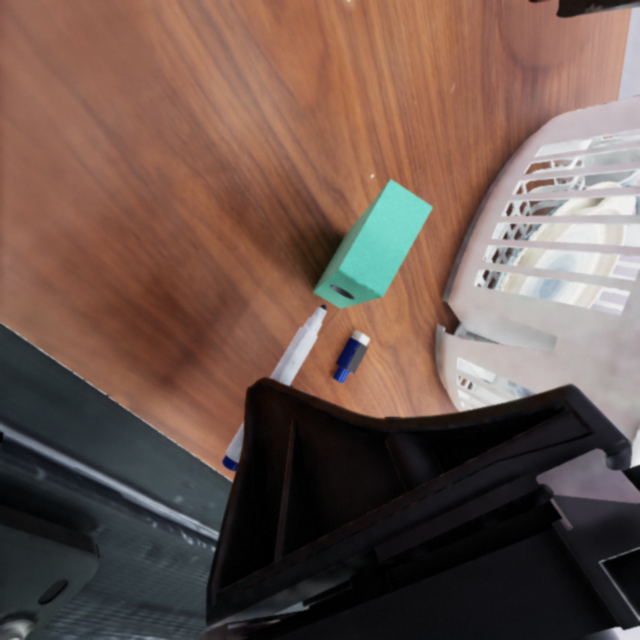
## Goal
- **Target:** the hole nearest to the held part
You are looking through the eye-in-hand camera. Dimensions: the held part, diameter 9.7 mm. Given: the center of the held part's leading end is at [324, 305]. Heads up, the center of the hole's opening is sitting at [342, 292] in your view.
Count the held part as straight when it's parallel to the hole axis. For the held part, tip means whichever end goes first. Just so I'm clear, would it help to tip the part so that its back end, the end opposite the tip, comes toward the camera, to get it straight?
No
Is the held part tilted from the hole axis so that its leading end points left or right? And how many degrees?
Right, 0.6°
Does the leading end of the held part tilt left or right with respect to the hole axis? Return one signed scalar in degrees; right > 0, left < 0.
0.6
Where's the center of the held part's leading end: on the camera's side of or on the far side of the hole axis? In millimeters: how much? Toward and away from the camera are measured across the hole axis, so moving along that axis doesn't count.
Hard to tell from this view: probably between 12 mm to the camera's side and 1 mm to the camera's side. I'd look again from closer, or from another side.
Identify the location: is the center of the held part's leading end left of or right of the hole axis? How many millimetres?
Left, 4 mm
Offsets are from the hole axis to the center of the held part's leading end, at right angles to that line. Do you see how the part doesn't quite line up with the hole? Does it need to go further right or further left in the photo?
It needs to go further right.
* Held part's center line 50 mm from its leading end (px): [270, 396]
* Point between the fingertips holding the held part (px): [282, 378]
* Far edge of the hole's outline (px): [341, 294]
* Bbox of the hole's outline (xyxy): [331, 285, 353, 298]
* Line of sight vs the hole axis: 78.3°
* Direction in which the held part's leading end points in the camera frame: [0.50, -0.85, 0.16]
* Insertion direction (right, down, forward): [0.50, -0.86, 0.10]
